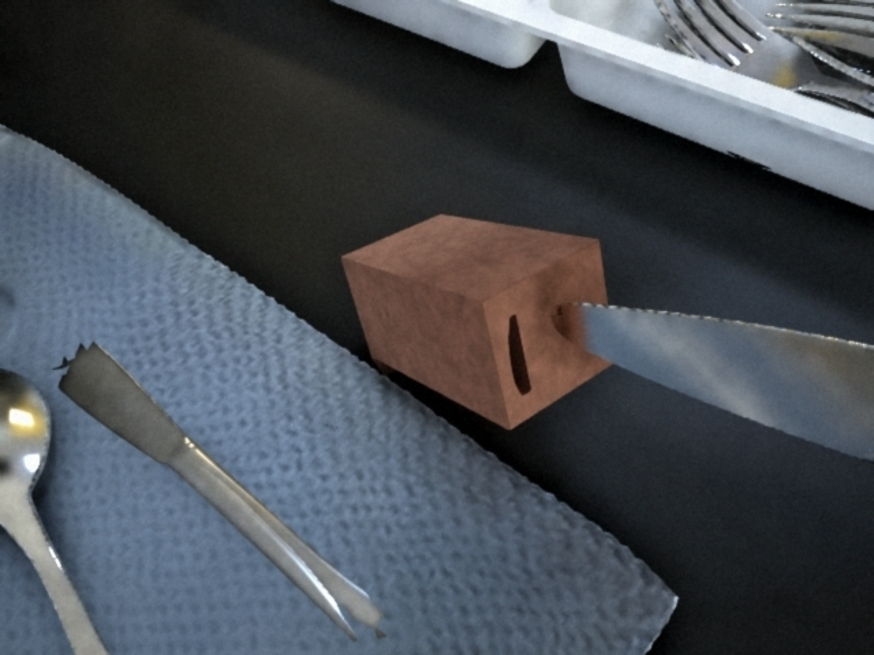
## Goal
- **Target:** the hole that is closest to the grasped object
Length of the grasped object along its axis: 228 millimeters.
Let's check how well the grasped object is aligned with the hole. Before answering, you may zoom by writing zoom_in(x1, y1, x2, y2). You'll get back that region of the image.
zoom_in(470, 120, 840, 490)
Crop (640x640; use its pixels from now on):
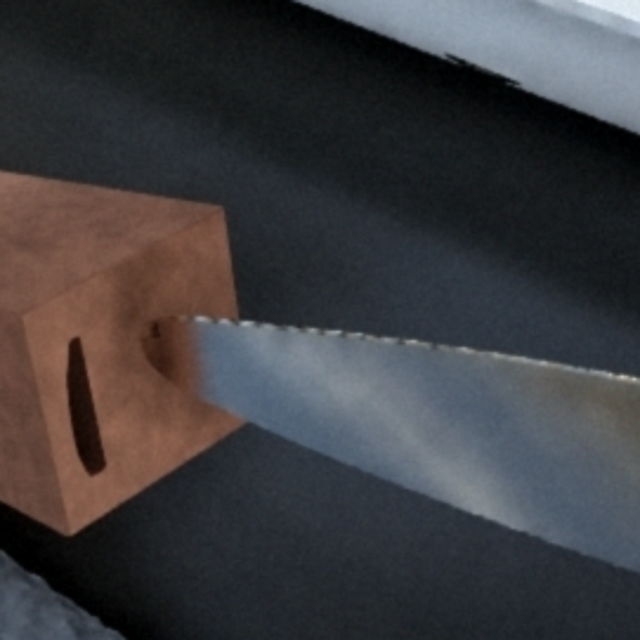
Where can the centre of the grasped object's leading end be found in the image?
[141, 341]
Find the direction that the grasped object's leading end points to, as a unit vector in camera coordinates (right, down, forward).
[-0.55, -0.22, 0.81]
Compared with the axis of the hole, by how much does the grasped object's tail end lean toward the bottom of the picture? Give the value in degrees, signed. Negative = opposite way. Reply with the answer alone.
0
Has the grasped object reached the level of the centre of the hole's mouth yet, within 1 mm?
no
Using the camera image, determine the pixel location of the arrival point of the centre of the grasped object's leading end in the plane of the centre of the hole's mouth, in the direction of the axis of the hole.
[120, 335]
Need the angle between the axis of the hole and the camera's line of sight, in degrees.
45 deg
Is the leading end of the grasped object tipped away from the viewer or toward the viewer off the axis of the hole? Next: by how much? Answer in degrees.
away, 1 deg
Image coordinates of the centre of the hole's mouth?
[81, 410]
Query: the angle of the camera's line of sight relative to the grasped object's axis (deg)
45 deg
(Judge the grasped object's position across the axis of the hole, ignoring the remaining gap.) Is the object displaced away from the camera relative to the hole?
Yes
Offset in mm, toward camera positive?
-1.9 mm
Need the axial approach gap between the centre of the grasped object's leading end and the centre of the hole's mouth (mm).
3.7 mm
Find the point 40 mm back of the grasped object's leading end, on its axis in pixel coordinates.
[447, 434]
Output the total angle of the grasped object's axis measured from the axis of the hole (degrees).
1 deg
